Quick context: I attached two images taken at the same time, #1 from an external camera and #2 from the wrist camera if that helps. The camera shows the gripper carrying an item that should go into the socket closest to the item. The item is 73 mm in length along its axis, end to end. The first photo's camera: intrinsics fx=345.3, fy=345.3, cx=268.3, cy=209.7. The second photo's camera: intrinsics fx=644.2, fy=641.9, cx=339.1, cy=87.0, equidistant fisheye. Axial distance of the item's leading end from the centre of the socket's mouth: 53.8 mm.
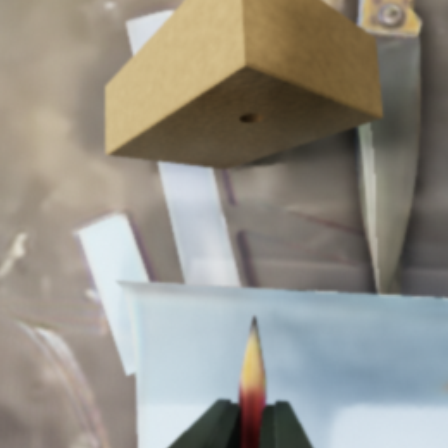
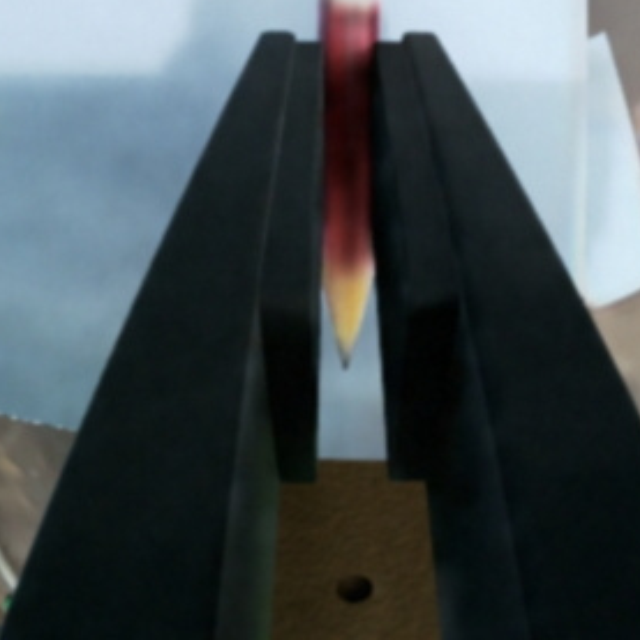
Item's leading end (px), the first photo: (254, 316)
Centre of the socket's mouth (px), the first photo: (251, 118)
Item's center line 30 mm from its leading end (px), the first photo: (251, 433)
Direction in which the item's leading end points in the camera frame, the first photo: [0.02, -1.00, 0.09]
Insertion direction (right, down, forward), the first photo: [-0.06, -0.99, 0.09]
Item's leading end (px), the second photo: (345, 369)
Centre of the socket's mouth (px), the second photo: (354, 588)
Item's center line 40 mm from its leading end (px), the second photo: (348, 86)
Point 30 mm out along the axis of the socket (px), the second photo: (342, 491)
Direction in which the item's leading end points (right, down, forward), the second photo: [-0.01, 0.98, 0.21]
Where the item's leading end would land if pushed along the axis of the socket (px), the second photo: (366, 580)
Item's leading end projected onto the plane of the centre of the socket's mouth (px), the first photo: (244, 121)
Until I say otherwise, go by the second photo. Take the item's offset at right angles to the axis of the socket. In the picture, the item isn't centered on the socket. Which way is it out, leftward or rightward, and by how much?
Rightward, 2 mm
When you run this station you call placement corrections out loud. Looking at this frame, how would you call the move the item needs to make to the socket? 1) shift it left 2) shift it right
1
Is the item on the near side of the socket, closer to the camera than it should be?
No
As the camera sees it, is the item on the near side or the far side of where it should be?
the far side
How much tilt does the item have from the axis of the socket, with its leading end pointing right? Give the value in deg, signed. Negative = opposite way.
-5
